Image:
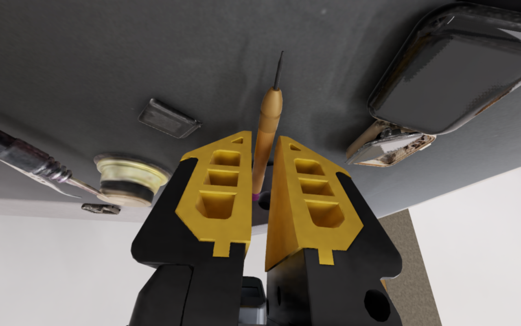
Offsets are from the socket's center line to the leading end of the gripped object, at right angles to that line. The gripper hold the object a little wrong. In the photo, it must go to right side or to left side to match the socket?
Right side
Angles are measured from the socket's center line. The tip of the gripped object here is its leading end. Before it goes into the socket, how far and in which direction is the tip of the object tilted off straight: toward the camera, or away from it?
13° toward the camera
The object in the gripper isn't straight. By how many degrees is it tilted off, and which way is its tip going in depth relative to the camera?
13°, tip toward the camera
